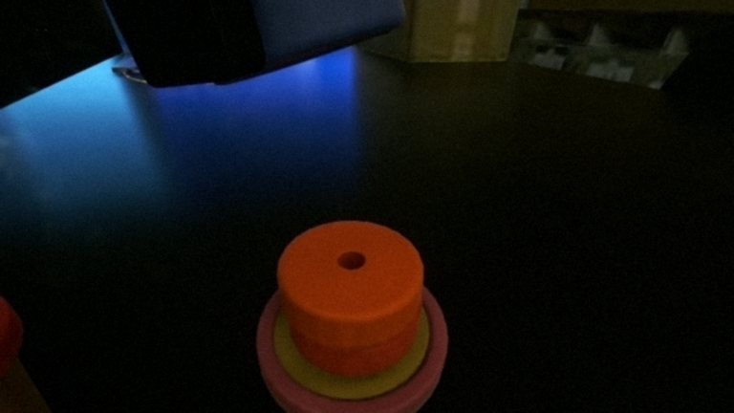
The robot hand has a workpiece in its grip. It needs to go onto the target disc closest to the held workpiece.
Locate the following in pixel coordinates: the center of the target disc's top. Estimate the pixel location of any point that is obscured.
(351, 259)

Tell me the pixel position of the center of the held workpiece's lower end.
(311, 56)

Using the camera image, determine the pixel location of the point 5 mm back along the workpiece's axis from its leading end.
(301, 27)

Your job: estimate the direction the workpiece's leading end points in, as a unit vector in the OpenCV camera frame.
[0.29, 0.86, 0.41]

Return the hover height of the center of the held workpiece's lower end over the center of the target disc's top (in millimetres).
46.4

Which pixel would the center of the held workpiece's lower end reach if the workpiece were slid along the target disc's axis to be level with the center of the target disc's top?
(320, 249)

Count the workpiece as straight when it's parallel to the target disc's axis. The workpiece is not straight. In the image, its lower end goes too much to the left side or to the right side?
right

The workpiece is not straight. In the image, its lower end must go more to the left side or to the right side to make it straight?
left

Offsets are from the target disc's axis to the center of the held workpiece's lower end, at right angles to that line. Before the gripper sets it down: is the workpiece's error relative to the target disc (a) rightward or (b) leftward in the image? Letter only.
b

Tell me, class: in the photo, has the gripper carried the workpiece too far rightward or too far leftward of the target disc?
It has carried it too far leftward.

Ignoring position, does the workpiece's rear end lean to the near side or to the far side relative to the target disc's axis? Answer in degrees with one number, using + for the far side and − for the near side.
8

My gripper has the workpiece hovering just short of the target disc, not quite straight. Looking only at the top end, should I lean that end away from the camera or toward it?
Toward the camera.

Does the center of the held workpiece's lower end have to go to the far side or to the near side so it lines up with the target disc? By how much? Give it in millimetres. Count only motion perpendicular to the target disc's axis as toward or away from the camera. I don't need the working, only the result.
4.3 mm to the near side

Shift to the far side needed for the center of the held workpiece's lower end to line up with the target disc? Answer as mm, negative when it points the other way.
-4.3
